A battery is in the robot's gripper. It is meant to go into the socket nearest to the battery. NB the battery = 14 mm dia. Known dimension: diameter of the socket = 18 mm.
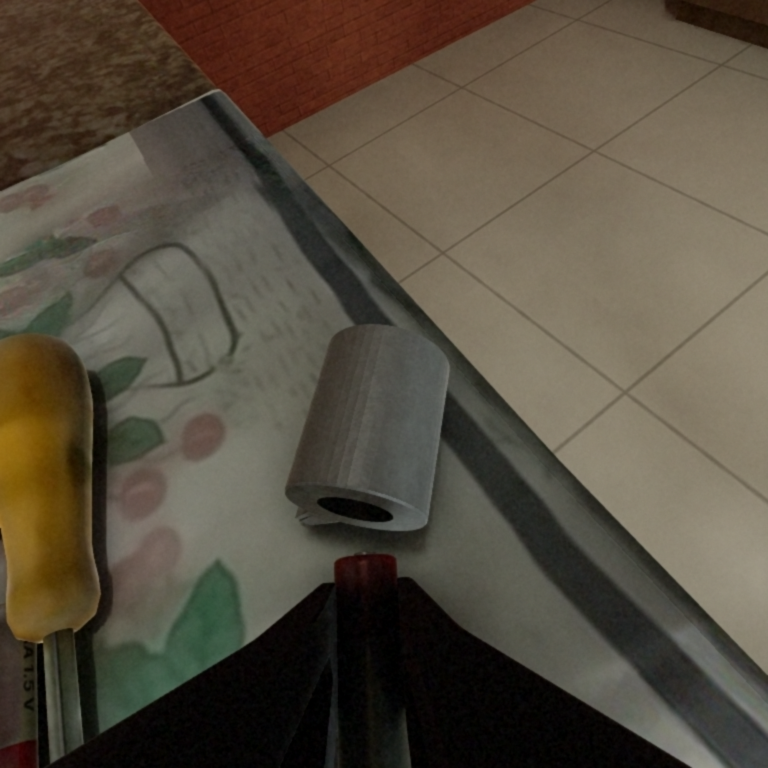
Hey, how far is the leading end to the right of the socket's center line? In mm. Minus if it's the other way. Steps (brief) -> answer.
Leading end at [364, 552], socket at [354, 510]
Gap along the axis ≈ 8.3 mm
Pushed straight in, it lands at [372, 515]
Its miss has a component of 18.3 px right
Scale that way ≈ 4.31 px/mm
Offset = 18.3 / 4.31 = 4.2 mm
Answer: 4.2
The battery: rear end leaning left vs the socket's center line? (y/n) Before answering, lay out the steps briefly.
Leading end at [364, 552]
30 mm back along its center line: [373, 714]
If it were straight, that would be at [332, 712]
The difference has a component of 40.5 px right
At about 5.14 px/mm, that's 40.5 / 5.14 = 7.9 mm
Its rear end leans asin(7.9 / 30) = 15° that way, so its leading end points left
Answer: No
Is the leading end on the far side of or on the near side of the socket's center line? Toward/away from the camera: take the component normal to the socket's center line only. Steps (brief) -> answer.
Leading end at [364, 552], socket at [354, 510]
Gap along the axis ≈ 8.3 mm
Pushed straight in, it lands at [372, 515]
Its miss has a component of 1.8 px to the far side
Scale that way ≈ 1.01 px/mm
Offset = 1.8 / 1.01 = 1.8 mm
Answer: Far side
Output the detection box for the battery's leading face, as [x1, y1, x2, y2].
[335, 547, 394, 556]
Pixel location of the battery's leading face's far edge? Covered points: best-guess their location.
[363, 556]
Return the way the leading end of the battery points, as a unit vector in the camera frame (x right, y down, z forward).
[-0.07, -0.89, 0.46]
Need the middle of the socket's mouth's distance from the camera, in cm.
11.1 cm
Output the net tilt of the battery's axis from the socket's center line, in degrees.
15
